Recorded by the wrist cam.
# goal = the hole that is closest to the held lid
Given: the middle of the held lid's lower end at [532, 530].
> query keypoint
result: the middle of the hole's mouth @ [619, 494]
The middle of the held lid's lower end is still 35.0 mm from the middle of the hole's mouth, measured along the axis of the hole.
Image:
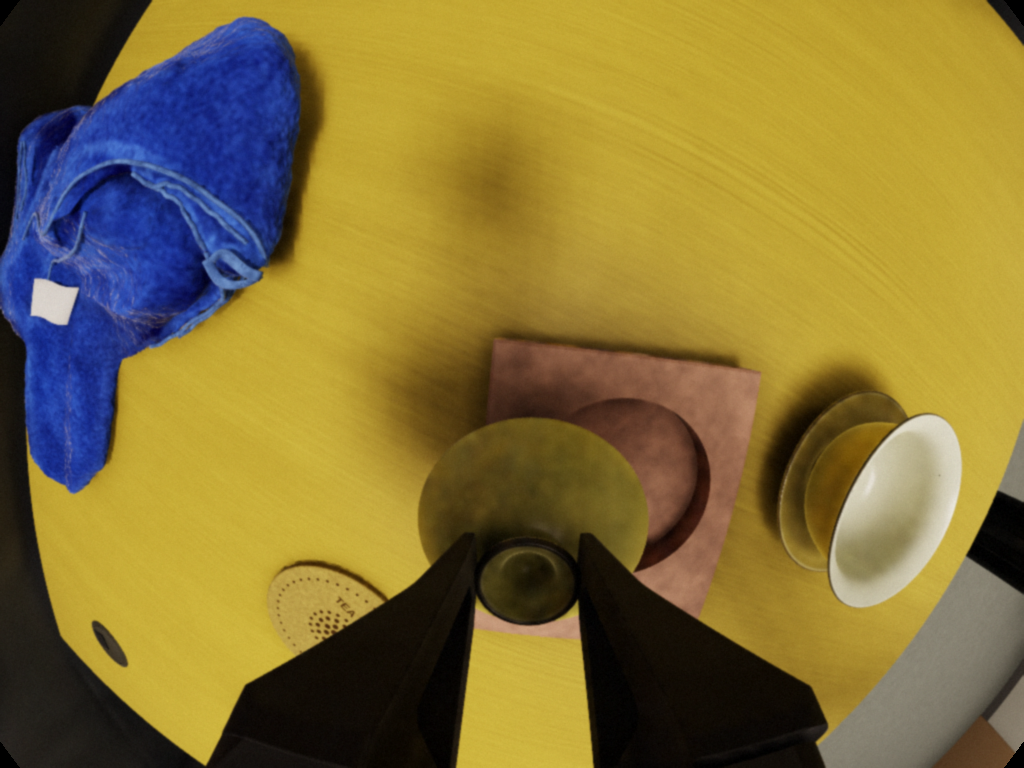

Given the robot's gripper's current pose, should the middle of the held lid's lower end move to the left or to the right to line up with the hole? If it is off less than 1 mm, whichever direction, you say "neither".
Right
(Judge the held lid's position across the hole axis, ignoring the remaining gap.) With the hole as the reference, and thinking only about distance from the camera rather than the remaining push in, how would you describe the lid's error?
Closer to the camera than the target
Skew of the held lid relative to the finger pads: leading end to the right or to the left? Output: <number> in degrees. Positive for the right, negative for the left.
3
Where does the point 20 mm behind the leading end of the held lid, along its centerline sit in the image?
[529, 561]
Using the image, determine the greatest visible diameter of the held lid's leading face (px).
229
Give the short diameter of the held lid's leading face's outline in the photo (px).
202
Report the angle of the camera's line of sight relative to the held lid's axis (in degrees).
27
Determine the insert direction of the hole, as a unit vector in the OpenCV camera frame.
[0.07, -0.14, 0.99]
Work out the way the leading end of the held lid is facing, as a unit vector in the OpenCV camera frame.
[0.08, -0.13, 0.99]
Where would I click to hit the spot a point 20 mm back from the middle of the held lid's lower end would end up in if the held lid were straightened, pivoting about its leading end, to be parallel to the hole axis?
[530, 561]
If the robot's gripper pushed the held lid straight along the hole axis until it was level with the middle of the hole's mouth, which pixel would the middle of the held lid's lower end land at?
[534, 490]
